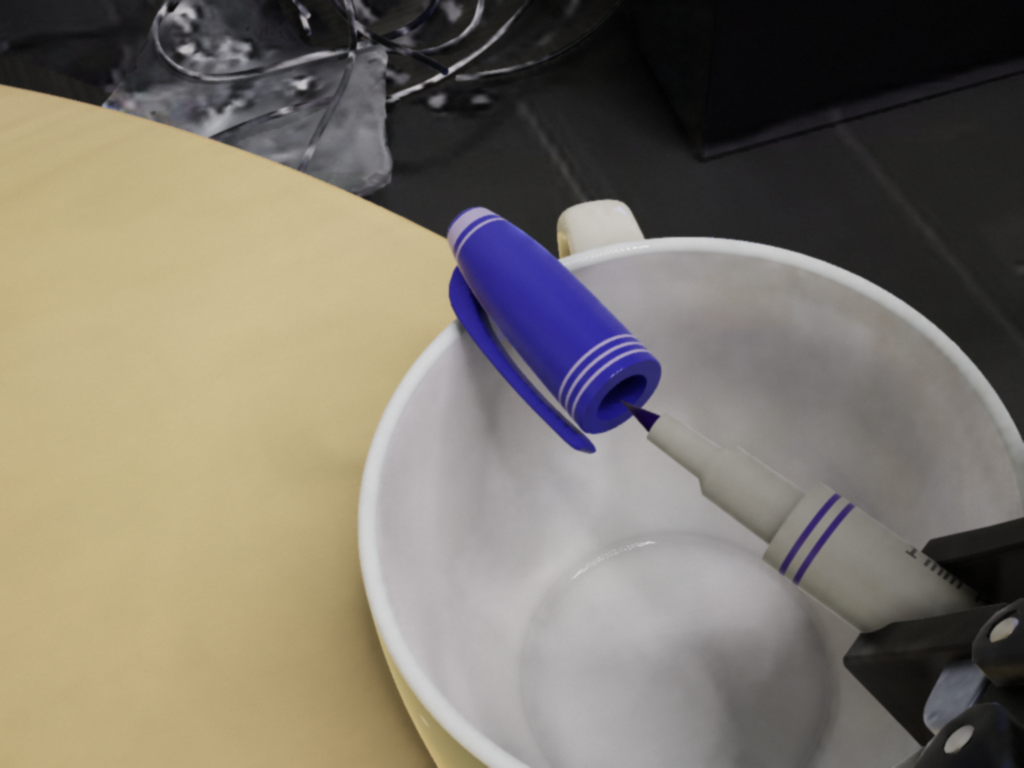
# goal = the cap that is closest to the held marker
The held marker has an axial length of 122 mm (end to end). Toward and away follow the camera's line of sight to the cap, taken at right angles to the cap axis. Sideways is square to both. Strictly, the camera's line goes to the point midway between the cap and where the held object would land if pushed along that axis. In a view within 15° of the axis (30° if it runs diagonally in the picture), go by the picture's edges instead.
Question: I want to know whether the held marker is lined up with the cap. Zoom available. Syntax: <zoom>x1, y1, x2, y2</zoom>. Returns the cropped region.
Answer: <zoom>490, 310, 720, 540</zoom>
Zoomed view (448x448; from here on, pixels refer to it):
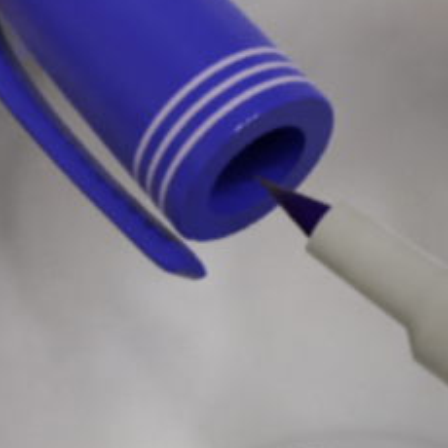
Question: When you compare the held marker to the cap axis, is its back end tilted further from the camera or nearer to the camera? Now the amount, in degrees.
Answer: further, 10°
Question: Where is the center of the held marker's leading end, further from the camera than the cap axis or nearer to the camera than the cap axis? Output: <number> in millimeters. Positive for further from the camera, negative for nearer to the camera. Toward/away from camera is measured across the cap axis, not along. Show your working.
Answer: Leading end at (251, 173), cap at (257, 170)
Gap along the axis ≈ 4.3 mm
Pushed straight in, it lands at (221, 140)
Its miss has a component of 46.2 px nearer to the camera
Scale that way ≈ 4.87 px/mm
Offset = 46.2 / 4.87 = 9.5 mm
=> -9.5
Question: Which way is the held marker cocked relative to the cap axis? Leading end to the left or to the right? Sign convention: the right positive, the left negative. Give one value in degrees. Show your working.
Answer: Leading end at (251, 173)
20 mm back along its center line: (439, 306)
If it were straight, that would be at (398, 335)
The difference has a component of 50.2 px to the right
At about 11.97 px/mm, that's 50.2 / 11.97 = 4.2 mm
Its back end leans asin(4.2 / 20) = 12° that way, so its leading end points to the left
=> -12
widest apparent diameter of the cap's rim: 121 px
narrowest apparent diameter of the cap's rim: 51 px
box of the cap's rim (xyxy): [208, 125, 304, 215]
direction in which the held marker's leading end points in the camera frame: [-0.76, -0.56, 0.33]
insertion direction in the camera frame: [-0.57, -0.67, 0.48]
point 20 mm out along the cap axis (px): (396, 325)
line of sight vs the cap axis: 65°
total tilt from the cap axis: 16°
